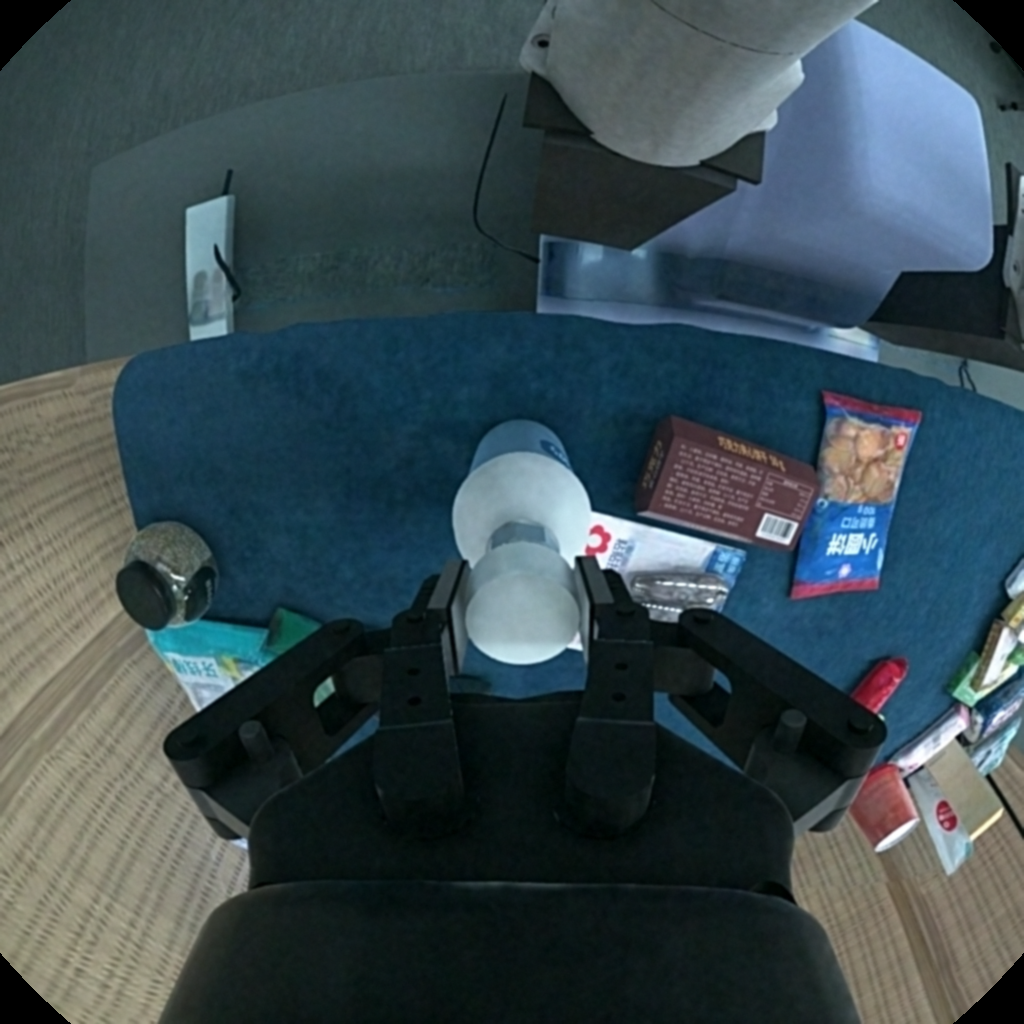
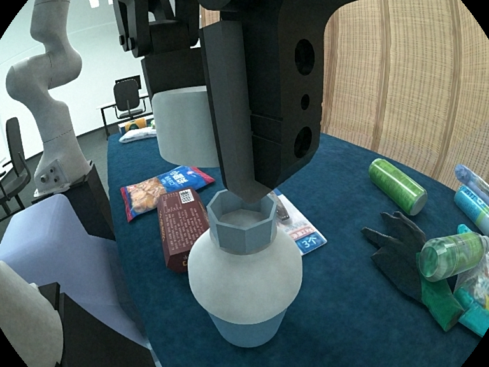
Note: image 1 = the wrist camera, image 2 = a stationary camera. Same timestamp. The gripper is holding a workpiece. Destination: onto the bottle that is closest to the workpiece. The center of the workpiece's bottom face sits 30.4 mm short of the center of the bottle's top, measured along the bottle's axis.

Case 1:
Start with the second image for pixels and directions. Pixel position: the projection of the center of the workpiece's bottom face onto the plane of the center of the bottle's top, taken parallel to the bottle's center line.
(223, 215)

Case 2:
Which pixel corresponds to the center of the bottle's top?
(242, 204)

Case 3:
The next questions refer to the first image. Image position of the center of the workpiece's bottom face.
(522, 590)

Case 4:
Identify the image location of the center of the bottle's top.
(522, 570)

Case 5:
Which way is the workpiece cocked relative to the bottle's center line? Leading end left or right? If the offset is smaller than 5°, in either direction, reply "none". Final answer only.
none

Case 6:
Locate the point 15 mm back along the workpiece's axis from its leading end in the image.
(522, 617)

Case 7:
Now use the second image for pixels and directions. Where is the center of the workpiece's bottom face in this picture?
(216, 142)

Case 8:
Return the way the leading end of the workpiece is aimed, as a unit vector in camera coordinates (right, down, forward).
[0.00, 0.86, 0.52]

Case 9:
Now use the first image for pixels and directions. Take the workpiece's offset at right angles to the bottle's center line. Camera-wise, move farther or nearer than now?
Farther

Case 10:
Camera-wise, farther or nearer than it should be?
Nearer

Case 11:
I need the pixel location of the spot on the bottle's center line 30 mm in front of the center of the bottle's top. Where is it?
(523, 614)

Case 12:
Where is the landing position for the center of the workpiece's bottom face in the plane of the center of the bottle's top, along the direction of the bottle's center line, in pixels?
(521, 548)

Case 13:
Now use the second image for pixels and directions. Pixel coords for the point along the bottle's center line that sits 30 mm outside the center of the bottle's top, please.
(240, 136)

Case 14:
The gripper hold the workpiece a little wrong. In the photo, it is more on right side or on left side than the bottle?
Left side

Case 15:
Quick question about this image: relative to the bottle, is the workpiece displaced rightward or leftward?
It's displaced leftward.

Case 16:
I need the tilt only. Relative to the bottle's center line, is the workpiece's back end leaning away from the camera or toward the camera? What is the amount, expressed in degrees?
Away, 1°

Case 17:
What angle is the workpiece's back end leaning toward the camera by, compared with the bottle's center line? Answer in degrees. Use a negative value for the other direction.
-1
